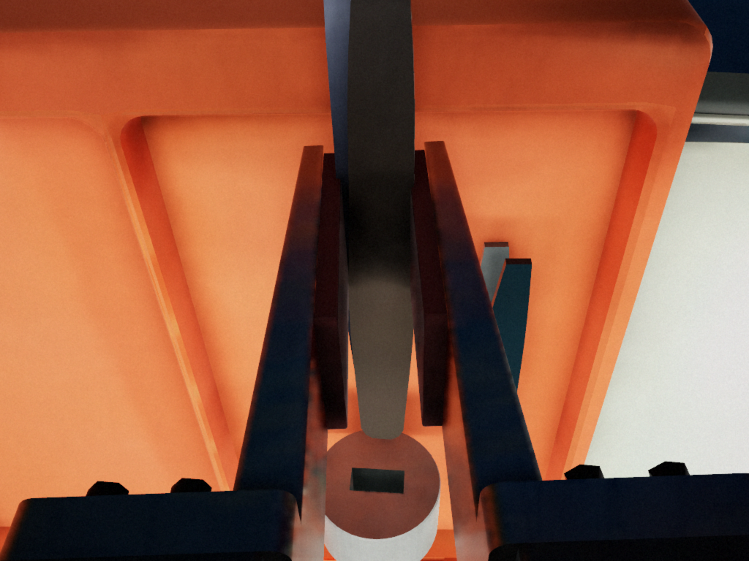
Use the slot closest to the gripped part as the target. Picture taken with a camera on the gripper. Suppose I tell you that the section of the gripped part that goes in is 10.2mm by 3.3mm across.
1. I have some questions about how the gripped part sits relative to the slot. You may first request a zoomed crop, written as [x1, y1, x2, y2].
[270, 300, 490, 520]
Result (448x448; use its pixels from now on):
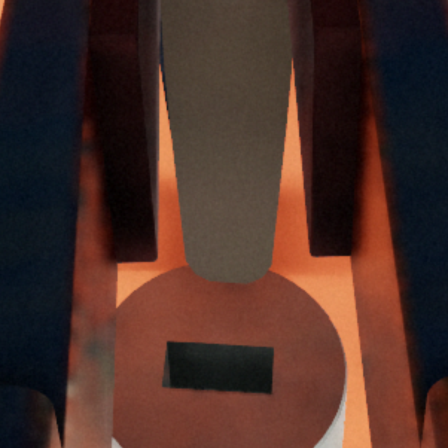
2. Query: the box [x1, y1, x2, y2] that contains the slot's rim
[161, 340, 274, 393]
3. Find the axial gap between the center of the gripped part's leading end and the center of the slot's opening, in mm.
18 mm
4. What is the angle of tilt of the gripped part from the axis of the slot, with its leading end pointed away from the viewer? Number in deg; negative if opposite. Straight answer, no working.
2
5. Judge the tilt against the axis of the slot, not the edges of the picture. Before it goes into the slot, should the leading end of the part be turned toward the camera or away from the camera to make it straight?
toward
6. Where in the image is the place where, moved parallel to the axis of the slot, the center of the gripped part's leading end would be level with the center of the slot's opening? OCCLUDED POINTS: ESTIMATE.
(231, 355)
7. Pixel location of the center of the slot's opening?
(218, 367)
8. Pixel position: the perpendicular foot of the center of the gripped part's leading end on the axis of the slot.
(215, 282)
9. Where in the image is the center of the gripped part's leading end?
(229, 270)
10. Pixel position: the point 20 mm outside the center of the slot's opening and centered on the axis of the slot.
(215, 272)
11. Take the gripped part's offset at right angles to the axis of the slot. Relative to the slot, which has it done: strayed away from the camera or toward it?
away
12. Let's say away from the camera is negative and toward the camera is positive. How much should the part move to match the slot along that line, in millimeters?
+2 mm
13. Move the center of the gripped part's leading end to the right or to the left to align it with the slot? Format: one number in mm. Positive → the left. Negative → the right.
2
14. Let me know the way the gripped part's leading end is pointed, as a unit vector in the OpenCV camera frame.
[0.03, 0.71, 0.71]
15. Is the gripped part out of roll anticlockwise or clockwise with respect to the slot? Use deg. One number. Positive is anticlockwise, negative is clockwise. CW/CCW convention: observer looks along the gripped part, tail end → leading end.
0
